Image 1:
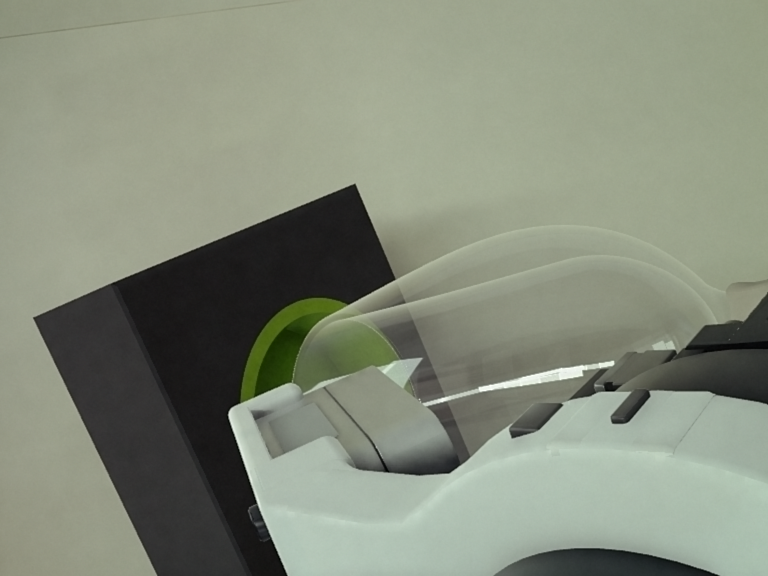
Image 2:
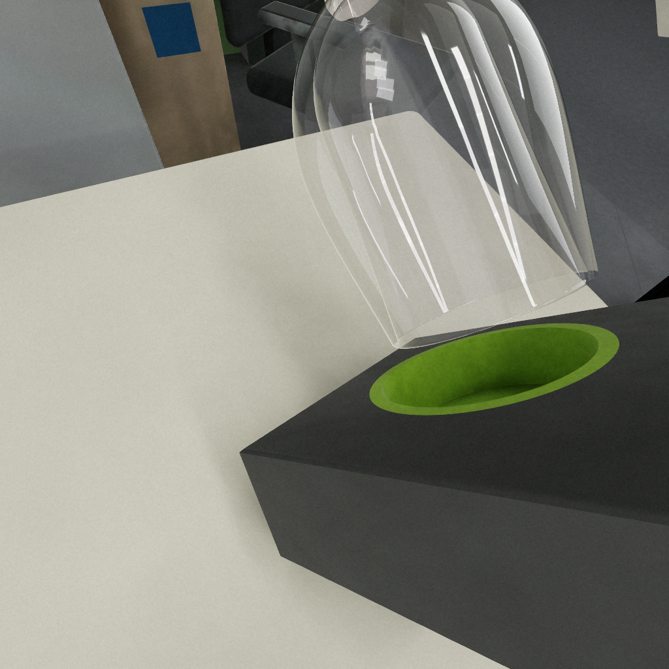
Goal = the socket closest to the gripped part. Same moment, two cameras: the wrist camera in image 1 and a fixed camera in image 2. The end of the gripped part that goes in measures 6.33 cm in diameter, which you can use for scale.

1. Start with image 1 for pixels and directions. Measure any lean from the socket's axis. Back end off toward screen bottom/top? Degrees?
Toward screen top, 2°
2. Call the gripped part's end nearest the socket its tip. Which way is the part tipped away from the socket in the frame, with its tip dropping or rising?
dropping
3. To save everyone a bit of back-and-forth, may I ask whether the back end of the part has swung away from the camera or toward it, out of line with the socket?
Away
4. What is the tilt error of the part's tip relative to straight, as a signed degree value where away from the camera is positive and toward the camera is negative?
-5°
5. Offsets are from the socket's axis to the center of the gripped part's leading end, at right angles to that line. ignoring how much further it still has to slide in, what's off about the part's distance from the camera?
it's too close
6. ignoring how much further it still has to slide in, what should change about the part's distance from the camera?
make it farther
